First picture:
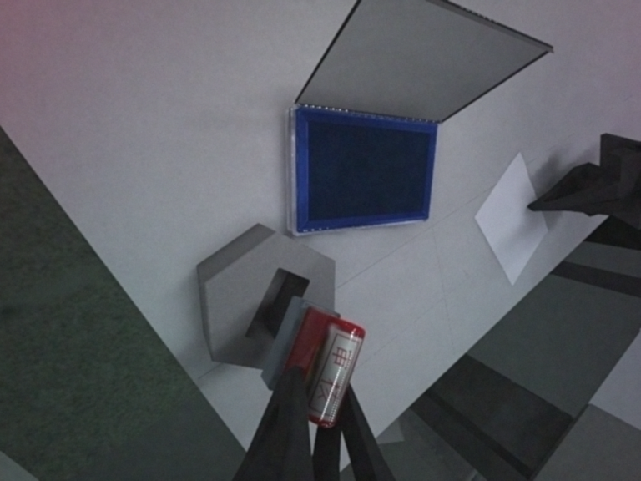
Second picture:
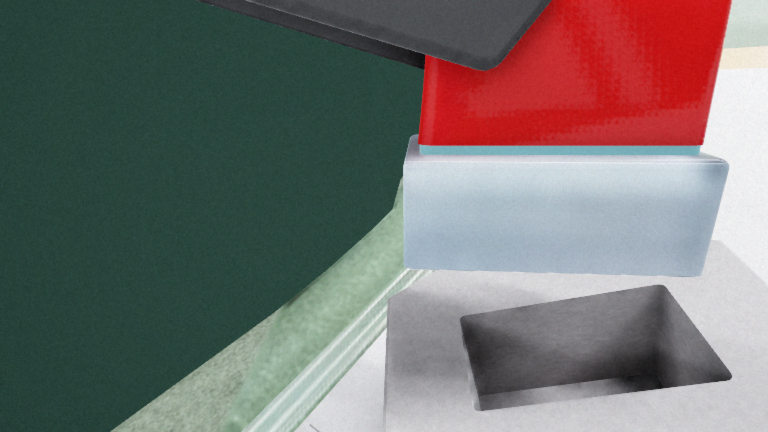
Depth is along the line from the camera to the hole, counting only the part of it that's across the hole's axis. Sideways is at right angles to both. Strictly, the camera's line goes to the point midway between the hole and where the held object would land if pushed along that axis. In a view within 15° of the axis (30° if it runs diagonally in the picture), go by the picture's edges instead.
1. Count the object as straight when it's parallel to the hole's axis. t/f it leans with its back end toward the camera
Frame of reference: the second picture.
false
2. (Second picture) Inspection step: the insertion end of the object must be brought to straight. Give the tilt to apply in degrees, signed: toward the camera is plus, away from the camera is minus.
-16°
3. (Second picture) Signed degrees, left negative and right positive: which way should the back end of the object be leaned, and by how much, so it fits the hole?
-10°
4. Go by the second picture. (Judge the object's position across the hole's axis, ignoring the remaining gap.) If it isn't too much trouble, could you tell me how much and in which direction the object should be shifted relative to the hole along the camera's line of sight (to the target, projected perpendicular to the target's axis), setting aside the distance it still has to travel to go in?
3.3 mm away from the camera
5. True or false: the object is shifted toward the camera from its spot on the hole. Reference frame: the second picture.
True
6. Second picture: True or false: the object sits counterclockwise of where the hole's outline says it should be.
False.
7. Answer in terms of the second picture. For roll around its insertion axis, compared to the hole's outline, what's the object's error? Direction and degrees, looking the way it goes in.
Clockwise 2°
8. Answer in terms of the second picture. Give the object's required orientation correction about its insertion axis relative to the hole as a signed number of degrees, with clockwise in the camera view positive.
-2°
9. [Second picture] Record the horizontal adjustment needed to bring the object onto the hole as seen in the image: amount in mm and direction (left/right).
6.4 mm right
